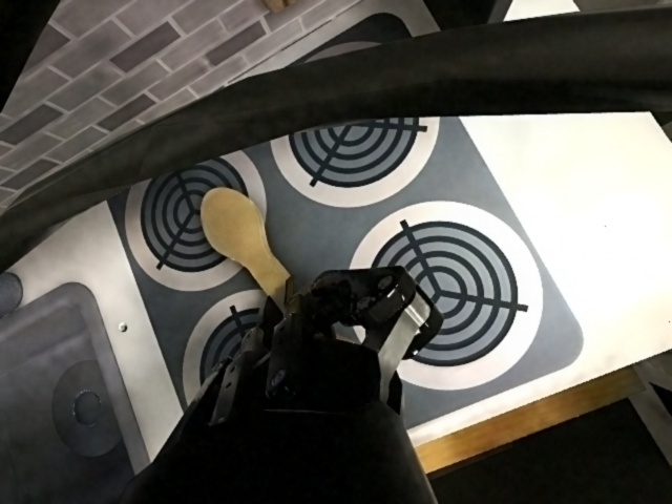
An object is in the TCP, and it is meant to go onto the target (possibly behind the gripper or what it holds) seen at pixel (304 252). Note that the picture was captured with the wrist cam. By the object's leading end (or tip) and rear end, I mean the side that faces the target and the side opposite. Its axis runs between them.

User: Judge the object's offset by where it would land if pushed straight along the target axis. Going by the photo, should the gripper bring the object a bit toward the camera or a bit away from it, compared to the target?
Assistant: A bit toward the camera, 19.8 mm.
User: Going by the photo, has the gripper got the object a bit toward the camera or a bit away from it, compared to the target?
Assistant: A bit away from the camera, 19.8 mm.
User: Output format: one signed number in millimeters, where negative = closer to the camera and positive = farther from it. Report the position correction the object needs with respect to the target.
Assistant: -19.8
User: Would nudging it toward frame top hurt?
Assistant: No
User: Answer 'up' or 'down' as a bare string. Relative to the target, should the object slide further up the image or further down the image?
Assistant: up
